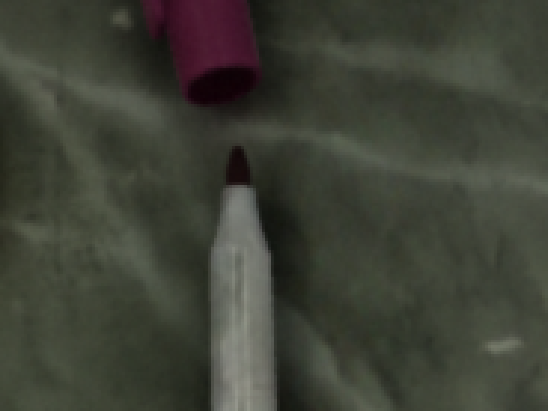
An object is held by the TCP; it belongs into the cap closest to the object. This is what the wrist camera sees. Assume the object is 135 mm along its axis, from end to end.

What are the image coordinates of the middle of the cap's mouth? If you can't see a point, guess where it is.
(222, 86)
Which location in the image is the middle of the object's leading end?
(237, 146)
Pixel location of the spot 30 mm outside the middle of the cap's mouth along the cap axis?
(273, 318)
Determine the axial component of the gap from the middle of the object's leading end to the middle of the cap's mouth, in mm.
8.4
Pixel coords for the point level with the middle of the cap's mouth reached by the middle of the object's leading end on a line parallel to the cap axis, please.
(222, 79)
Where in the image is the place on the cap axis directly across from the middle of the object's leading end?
(236, 152)
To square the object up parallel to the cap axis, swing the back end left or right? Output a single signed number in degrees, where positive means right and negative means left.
11
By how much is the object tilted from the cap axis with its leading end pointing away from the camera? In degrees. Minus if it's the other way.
3
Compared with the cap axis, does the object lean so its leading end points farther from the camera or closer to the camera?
farther
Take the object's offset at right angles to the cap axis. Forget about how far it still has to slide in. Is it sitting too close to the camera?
Yes
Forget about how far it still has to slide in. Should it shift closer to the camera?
No
